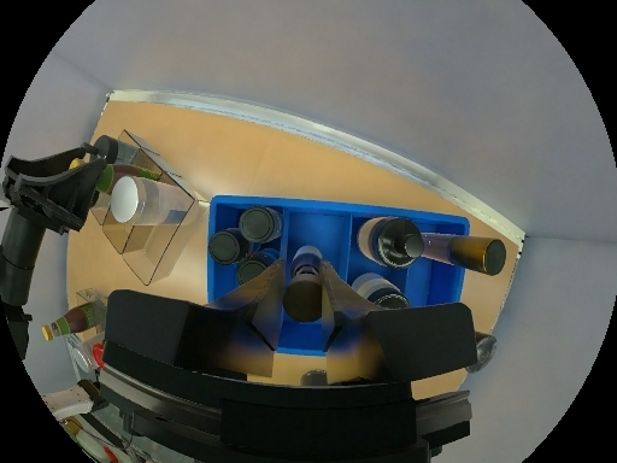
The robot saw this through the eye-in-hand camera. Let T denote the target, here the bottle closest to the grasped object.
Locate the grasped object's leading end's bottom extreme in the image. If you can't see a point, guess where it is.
[306, 311]
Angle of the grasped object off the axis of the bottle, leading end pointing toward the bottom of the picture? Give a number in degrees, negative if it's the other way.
0
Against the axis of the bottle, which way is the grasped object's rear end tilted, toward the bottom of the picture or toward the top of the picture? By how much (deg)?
0 deg
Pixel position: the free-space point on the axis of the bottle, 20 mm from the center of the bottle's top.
[306, 288]
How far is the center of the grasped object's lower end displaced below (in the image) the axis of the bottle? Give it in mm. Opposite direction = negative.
-3
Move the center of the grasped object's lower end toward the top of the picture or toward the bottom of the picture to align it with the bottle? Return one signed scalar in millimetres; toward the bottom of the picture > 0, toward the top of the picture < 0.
3
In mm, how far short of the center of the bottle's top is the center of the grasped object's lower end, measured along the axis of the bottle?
Can't tell exactly from nearly end-on: probably 36 to 56 mm. A side view would settle it.
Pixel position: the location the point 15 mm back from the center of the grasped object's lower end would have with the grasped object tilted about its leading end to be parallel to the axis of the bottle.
[305, 300]
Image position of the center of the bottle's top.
[307, 281]
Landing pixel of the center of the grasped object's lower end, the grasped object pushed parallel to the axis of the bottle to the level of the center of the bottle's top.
[307, 277]
